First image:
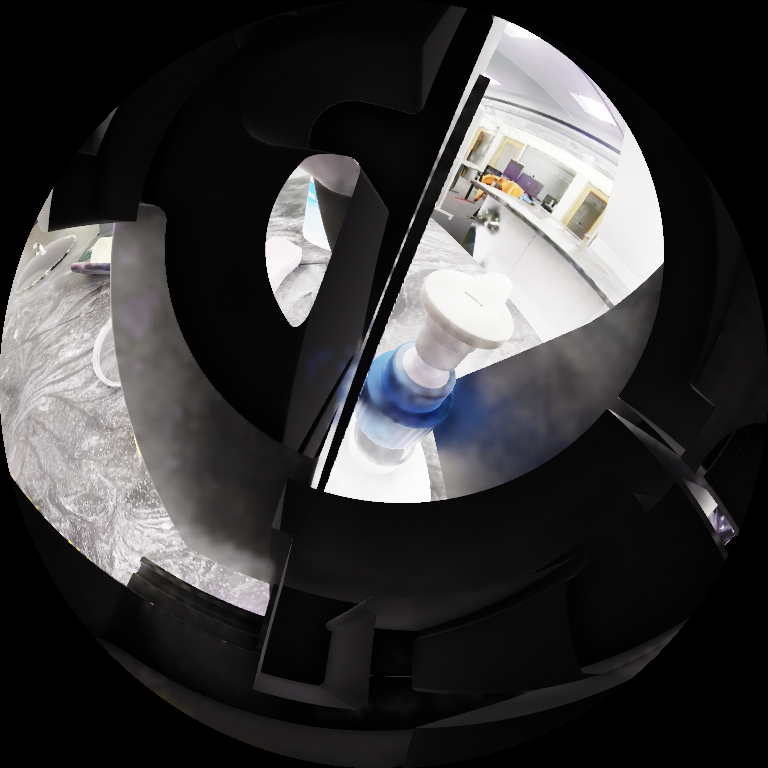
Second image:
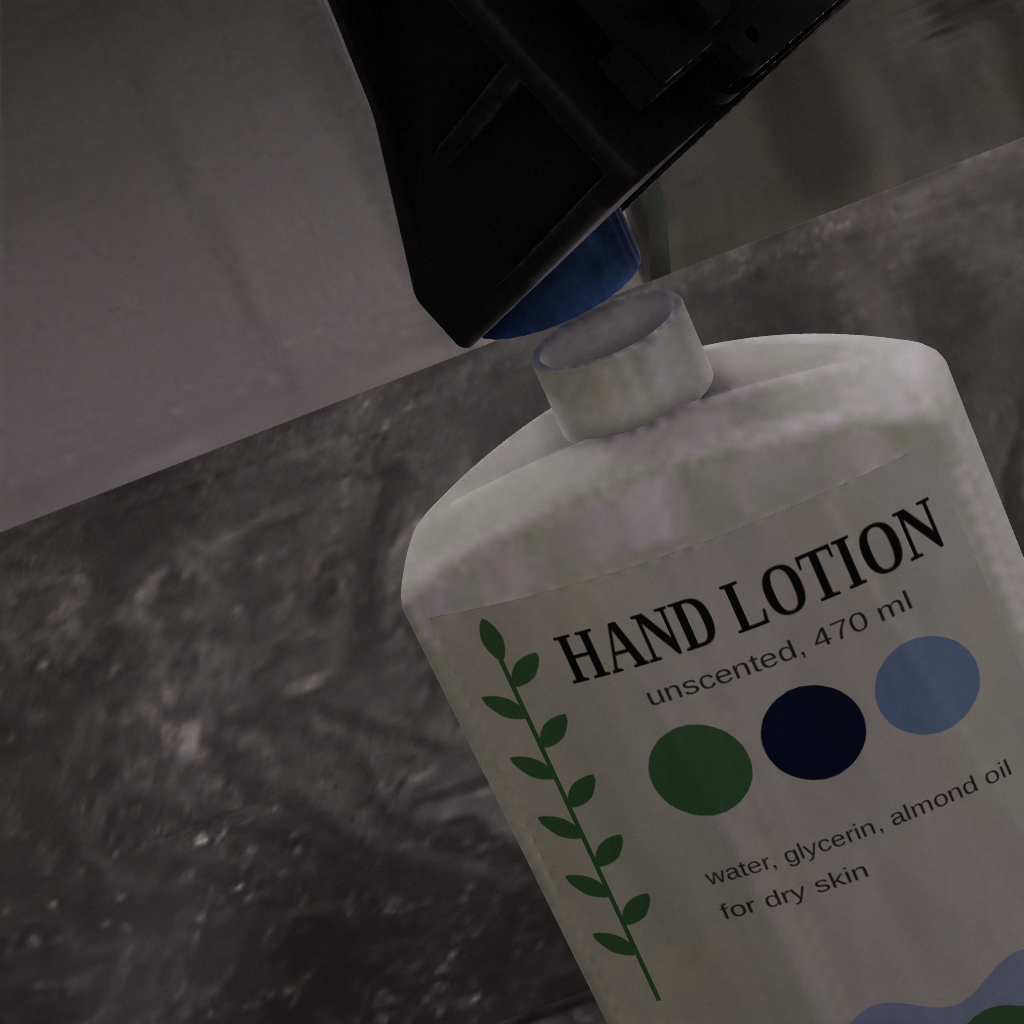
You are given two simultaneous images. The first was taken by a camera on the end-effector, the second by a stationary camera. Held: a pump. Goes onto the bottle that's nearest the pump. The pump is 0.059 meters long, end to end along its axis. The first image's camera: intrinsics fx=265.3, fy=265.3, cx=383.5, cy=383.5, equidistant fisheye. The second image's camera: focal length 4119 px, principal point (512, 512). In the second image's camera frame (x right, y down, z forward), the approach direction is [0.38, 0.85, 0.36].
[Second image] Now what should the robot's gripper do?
Move the pump 5.0 mm right and 3.8 mm to the near side. Then guide it straight on.

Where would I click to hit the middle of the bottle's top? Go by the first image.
(386, 434)

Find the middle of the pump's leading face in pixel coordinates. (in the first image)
(393, 412)

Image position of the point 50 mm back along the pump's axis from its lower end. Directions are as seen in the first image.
(457, 322)

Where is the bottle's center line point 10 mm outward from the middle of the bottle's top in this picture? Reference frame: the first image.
(394, 425)

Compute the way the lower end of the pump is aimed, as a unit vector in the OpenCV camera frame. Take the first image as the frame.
[-0.28, 0.52, 0.81]

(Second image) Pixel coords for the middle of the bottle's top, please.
(606, 329)

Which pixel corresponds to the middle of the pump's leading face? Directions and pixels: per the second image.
(556, 294)

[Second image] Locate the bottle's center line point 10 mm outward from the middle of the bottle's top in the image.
(582, 275)

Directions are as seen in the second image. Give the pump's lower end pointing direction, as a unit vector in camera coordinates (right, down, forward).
[0.39, 0.85, 0.36]

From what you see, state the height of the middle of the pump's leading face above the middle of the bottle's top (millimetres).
7.5 mm

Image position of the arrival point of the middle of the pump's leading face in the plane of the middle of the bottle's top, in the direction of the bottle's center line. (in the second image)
(574, 334)

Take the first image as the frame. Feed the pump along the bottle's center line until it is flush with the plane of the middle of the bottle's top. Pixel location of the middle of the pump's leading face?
(387, 420)
